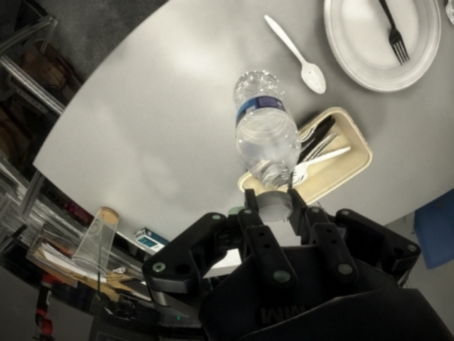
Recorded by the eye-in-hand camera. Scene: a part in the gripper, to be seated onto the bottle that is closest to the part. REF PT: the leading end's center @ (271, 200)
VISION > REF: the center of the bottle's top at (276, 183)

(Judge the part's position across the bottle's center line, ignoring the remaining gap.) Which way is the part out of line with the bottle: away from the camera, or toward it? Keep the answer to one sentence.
It is out of line away from the camera.
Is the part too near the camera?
No
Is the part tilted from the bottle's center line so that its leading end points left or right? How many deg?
right, 2°
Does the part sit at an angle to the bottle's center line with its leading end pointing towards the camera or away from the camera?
towards
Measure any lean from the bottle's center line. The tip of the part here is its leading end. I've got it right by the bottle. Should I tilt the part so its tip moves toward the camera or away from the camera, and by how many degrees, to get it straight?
Tip away from the camera, 11°
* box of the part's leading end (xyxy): [252, 190, 290, 208]
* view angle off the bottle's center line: 46°
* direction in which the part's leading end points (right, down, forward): [0.01, -0.80, 0.60]
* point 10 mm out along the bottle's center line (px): (278, 193)
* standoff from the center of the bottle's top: 10.5 mm
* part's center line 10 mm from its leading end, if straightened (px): (273, 210)
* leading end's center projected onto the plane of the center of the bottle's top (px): (270, 190)
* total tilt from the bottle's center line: 11°
